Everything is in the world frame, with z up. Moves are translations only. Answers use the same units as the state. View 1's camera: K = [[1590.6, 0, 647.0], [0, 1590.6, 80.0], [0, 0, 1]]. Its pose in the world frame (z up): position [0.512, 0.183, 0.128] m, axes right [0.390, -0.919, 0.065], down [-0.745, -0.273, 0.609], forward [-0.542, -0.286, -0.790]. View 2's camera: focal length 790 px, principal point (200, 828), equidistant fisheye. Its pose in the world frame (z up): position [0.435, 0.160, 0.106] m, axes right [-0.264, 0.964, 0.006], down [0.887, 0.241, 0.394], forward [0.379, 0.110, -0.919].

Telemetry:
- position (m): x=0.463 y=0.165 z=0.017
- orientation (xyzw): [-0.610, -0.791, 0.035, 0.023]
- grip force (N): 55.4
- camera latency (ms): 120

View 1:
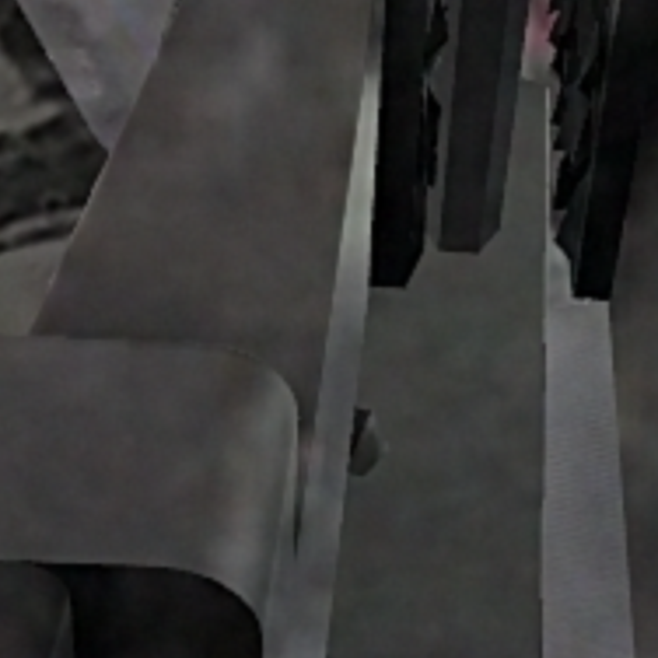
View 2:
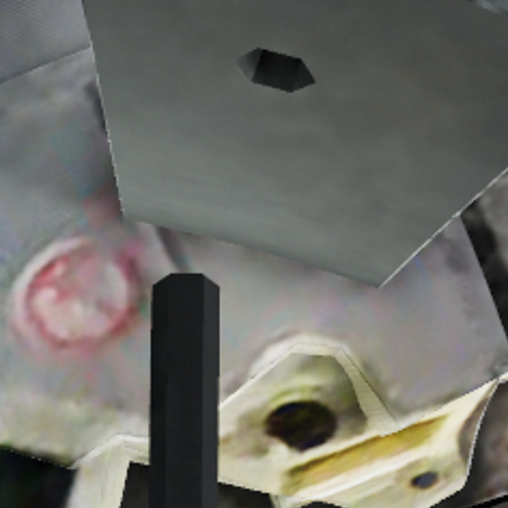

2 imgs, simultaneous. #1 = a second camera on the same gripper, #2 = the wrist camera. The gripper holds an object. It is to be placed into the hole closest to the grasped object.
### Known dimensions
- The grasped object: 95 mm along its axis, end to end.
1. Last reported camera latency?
120 ms
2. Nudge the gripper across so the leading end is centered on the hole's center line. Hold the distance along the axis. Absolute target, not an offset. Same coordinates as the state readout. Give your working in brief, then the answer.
Now at x=0.463 y=0.165 z=0.017
Move by x=0.000 y=0.002 z=0.002
x: 0.463 + 0.000 = 0.463
y: 0.165 + 0.002 = 0.167
z: 0.017 + 0.002 = 0.019
=> x=0.463 y=0.167 z=0.019
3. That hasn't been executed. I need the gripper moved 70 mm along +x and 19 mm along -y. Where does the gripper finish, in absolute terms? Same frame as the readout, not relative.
x=0.533 y=0.146 z=0.017
